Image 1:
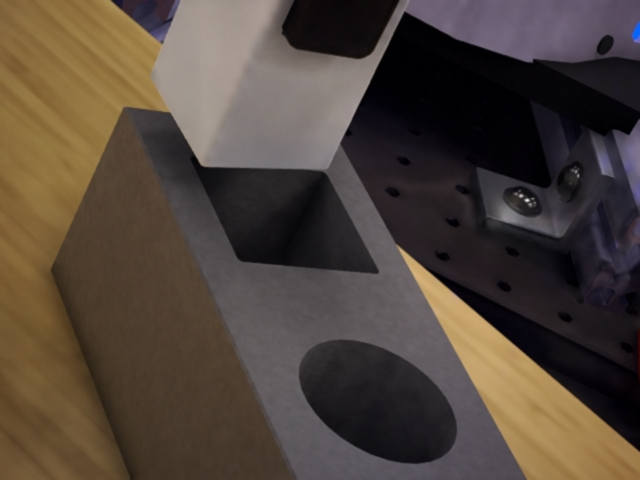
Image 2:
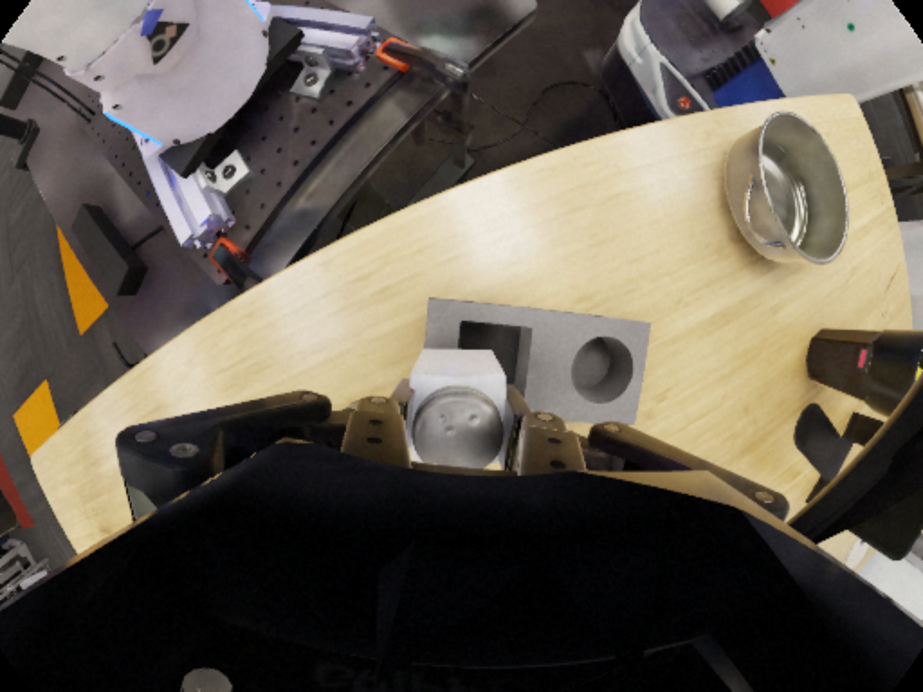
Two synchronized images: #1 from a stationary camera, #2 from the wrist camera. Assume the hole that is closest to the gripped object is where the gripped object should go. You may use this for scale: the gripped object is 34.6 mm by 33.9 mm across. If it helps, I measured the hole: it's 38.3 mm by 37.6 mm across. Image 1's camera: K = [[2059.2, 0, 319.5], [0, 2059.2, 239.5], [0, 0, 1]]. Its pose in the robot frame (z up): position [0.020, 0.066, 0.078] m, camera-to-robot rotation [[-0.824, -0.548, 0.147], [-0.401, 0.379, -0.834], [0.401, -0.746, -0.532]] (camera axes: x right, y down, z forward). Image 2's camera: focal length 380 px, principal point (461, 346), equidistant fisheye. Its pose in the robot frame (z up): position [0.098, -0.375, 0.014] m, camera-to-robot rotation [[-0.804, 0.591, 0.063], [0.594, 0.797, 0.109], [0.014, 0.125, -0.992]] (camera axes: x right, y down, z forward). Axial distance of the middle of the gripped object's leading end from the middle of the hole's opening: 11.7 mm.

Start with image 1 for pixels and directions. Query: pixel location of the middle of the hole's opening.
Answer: (284, 214)
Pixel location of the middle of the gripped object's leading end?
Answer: (237, 123)
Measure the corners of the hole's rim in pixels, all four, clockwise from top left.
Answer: (188, 155), (325, 171), (380, 274), (238, 261)
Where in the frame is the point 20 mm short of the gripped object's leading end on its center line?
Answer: (268, 56)
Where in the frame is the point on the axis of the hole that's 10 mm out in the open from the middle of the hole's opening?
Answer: (301, 182)
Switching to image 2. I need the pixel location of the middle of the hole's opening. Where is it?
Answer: (493, 360)
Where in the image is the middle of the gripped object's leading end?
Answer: (456, 383)
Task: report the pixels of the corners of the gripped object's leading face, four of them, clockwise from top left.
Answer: (422, 348), (492, 349), (490, 417), (422, 416)
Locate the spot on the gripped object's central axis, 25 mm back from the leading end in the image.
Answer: (457, 399)
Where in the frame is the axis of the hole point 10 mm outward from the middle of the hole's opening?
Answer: (495, 364)
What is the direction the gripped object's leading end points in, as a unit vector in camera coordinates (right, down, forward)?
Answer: [-0.01, -0.16, 0.99]
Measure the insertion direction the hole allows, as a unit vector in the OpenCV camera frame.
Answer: [-0.01, -0.13, 0.99]
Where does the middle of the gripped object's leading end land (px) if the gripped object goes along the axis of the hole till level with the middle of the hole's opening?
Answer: (456, 378)
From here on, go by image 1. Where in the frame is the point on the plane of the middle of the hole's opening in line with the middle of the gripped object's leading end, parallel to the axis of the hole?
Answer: (219, 161)
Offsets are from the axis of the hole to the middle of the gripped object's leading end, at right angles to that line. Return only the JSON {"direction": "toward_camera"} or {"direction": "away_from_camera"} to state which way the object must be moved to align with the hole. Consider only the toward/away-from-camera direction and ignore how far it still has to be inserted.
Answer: {"direction": "toward_camera"}
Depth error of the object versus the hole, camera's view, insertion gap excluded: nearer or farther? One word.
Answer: farther
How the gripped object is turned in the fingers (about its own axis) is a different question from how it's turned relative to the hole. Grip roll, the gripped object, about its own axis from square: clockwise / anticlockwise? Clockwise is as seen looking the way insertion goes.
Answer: anticlockwise
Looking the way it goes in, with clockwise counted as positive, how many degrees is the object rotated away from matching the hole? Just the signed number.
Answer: -5
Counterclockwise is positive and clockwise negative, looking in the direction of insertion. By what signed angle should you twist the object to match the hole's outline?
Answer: -5°
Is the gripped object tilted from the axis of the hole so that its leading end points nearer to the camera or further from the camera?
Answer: further
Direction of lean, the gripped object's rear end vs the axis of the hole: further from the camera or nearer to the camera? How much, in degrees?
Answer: 2° nearer
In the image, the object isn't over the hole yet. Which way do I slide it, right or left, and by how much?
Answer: Right, 19.4 mm
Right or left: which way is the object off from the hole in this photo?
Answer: It's off to the left.
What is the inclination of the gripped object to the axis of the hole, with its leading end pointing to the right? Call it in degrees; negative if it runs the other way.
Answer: 2
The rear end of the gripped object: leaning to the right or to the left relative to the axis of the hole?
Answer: left
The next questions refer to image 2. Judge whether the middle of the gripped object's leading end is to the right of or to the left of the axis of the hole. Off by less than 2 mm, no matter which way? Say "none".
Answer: left
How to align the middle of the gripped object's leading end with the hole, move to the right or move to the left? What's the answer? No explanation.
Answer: right
